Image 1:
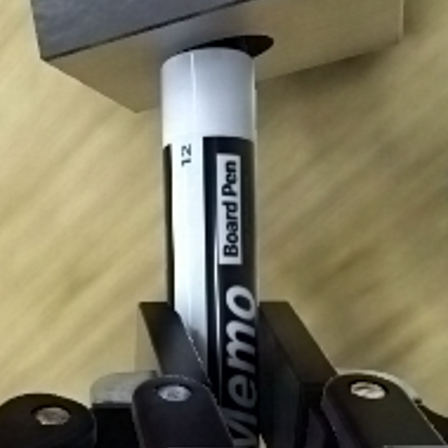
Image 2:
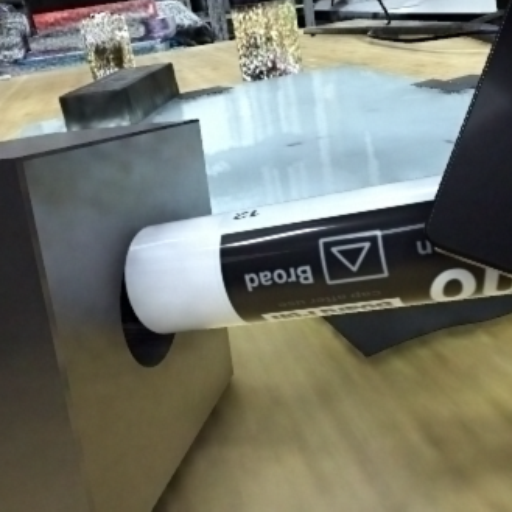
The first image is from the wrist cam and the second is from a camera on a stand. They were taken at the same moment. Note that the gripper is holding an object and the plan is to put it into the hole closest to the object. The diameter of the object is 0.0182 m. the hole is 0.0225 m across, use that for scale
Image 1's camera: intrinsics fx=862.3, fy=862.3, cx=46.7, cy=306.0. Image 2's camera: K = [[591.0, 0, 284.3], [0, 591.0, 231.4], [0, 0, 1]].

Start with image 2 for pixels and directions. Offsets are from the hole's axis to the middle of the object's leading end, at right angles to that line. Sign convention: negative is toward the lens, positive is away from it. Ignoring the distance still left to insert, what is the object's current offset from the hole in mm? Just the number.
-3
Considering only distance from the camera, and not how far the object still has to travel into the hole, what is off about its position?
It is too close to the camera
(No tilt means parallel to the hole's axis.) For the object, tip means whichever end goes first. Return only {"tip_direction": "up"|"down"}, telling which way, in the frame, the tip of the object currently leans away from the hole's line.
{"tip_direction": "down"}
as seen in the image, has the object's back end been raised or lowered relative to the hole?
it's been raised.
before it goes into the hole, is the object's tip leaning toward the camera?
no
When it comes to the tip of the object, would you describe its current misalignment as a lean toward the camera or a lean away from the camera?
Away
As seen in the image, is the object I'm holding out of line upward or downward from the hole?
upward
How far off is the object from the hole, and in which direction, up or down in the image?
4 mm up
